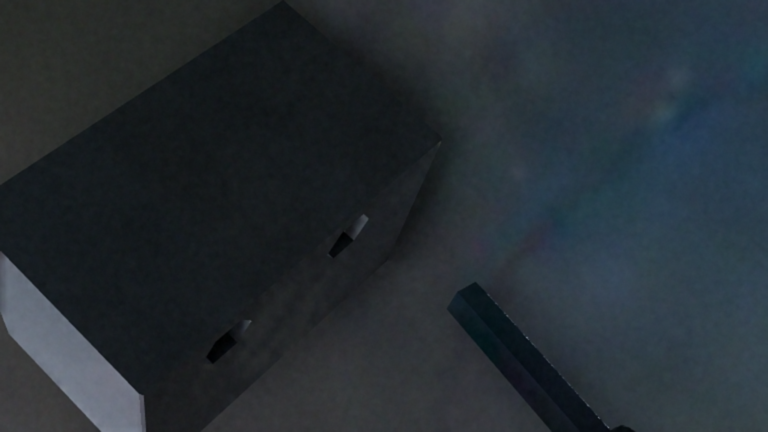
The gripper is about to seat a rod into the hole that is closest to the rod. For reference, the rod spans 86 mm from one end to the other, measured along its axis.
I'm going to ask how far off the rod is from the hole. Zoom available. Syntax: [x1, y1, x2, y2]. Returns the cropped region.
[270, 80, 600, 410]
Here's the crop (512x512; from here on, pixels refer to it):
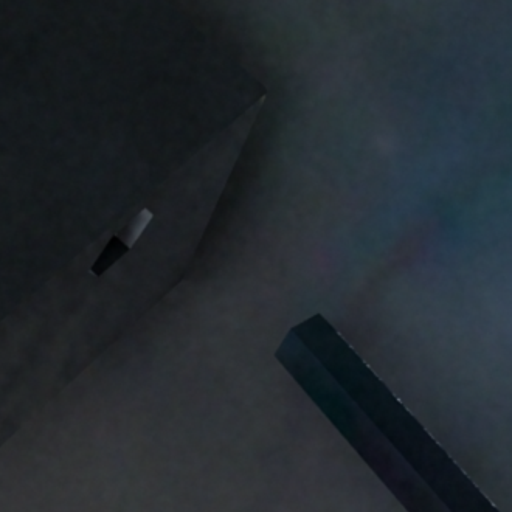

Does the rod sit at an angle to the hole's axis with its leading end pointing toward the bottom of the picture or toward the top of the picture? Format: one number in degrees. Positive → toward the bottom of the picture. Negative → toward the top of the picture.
-6

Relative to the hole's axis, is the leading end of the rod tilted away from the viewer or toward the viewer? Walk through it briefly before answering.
If it were straight, the rod would be seen about 85° from end-on
It's seen about 65° from end-on
Its tail end leans 85 - 65 = 20° toward the viewer, so its leading end points away from the viewer
Final answer: away

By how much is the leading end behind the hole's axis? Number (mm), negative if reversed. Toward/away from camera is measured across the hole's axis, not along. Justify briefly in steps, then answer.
Leading end at x=302, y=339, hole at x=121, y=243
Gap along the axis ≈ 22.1 mm
Pushed straight in, it lands at x=159, y=210
Its miss has a component of 6.3 px away from the viewer
Scale that way ≈ 1.89 px/mm
Offset = 6.3 / 1.89 = 3.3 mm
Final answer: 3.3
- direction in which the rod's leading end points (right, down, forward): [-0.56, -0.64, 0.53]
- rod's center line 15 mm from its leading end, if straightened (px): x=403, y=430
